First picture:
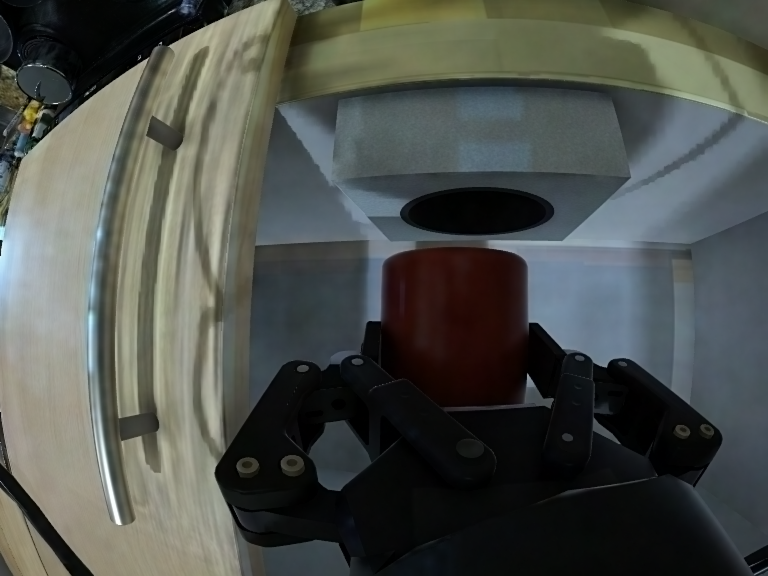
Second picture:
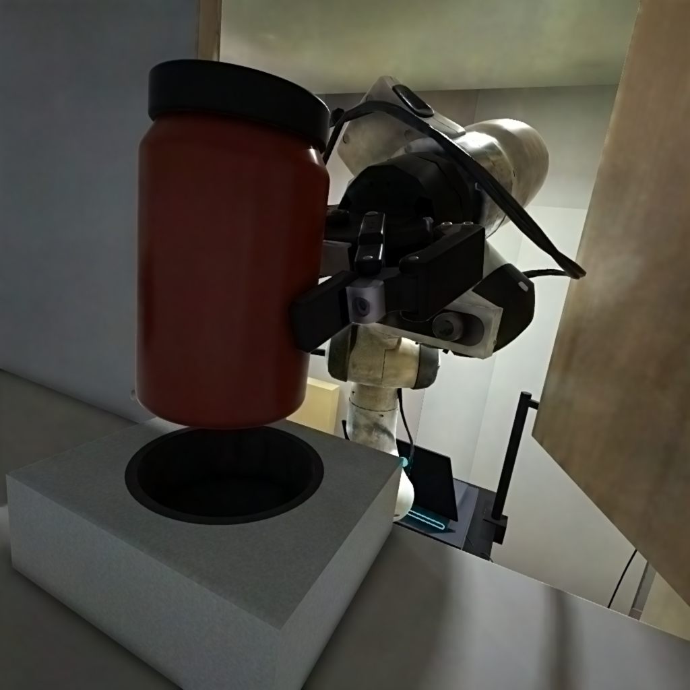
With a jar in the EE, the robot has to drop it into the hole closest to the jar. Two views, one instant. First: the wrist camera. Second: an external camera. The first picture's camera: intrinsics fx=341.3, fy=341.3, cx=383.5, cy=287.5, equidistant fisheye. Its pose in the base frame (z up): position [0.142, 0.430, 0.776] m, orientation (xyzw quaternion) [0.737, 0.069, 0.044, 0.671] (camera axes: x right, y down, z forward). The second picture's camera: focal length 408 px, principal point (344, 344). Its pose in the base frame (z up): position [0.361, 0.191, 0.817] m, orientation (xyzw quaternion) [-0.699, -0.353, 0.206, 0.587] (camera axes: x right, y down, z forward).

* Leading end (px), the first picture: (454, 260)
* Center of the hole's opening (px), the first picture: (477, 216)
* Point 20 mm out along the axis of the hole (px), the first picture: (478, 253)
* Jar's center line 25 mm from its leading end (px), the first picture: (454, 311)
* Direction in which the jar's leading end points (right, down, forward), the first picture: [0.02, -1.00, 0.09]
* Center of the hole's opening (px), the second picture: (230, 462)
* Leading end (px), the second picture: (224, 397)
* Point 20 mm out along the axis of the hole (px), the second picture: (233, 420)
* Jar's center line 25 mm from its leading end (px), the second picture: (228, 343)
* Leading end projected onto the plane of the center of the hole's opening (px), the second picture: (221, 447)
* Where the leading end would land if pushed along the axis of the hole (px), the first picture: (454, 212)
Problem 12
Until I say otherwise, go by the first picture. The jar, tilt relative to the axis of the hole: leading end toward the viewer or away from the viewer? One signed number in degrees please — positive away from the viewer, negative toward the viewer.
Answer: -0.2
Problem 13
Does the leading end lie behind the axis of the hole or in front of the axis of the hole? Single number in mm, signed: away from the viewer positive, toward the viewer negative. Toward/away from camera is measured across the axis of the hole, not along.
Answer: -8
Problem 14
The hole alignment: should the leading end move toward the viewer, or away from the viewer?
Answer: Away
